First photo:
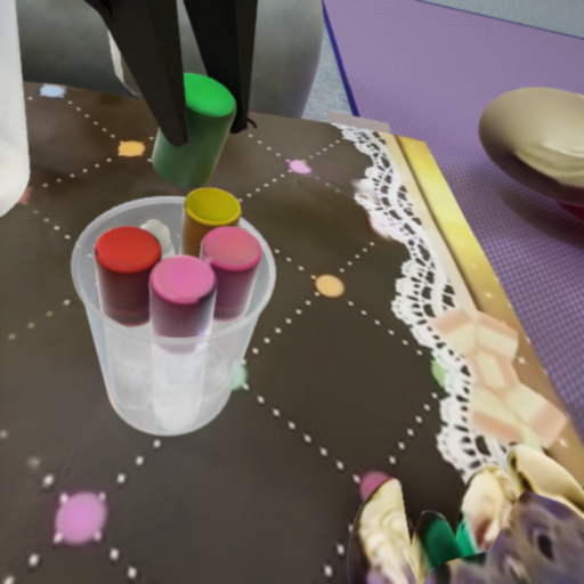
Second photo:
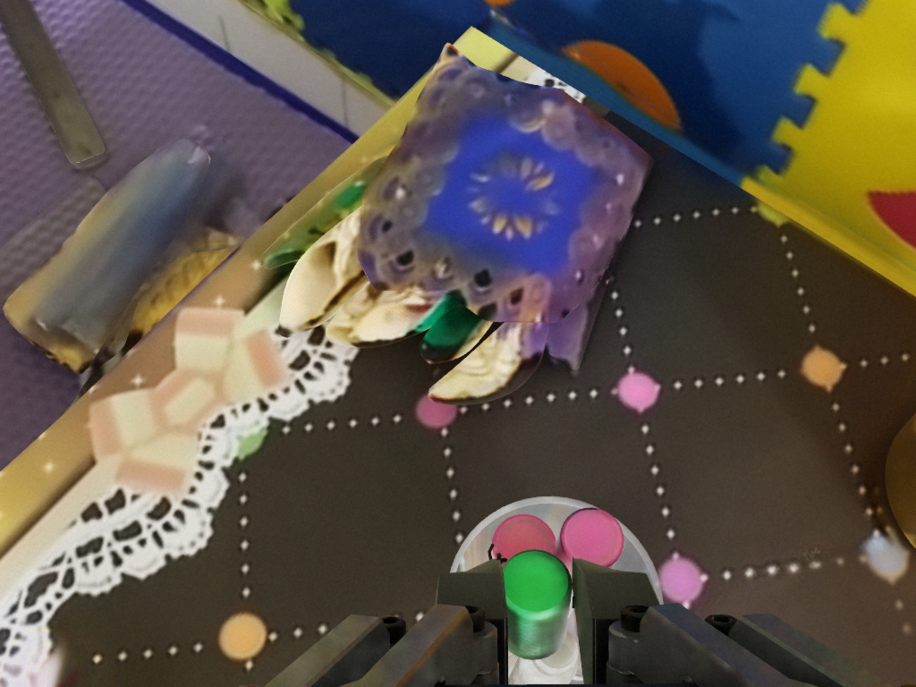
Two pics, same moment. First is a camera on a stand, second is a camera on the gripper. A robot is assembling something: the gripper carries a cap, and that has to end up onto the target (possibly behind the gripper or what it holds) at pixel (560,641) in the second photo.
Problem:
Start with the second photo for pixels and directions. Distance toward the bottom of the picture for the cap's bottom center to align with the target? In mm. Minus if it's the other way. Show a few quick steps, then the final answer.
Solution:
Bottom at (531, 626), target at (560, 641)
Gap along the axis ≈ 16.9 mm
Pushed straight on, it lands at (525, 641)
Its miss has a component of 0.2 px toward the top of the picture
Scale that way ≈ 4.07 px/mm
Offset = 0.2 / 4.07 = 0.0 mm
So: 0.0

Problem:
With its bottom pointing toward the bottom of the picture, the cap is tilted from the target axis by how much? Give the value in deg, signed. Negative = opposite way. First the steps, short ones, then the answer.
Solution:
Bottom at (531, 626)
20 mm back along its center line: (534, 587)
If it were straight, that would be at (540, 606)
The difference has a component of 19.5 px toward the top of the picture
At about 4.56 px/mm, that's 19.5 / 4.56 = 4.3 mm
Its tail end leans asin(4.3 / 20) = 12° that way, so its bottom points toward the bottom of the picture
So: 12
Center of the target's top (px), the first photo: (154, 222)
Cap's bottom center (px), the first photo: (182, 165)
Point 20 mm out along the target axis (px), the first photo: (154, 165)
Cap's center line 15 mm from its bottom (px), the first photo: (196, 122)
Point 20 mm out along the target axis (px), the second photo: (571, 624)
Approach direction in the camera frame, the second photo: [-0.03, 0.46, 0.89]
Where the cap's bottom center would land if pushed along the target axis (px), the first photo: (179, 212)

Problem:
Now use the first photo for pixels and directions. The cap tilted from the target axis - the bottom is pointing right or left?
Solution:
Left

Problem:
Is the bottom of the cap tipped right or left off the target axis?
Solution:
Left

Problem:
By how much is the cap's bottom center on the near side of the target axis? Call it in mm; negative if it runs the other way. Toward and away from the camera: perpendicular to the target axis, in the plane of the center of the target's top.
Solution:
-5.3

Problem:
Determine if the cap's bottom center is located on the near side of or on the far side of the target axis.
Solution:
Far side
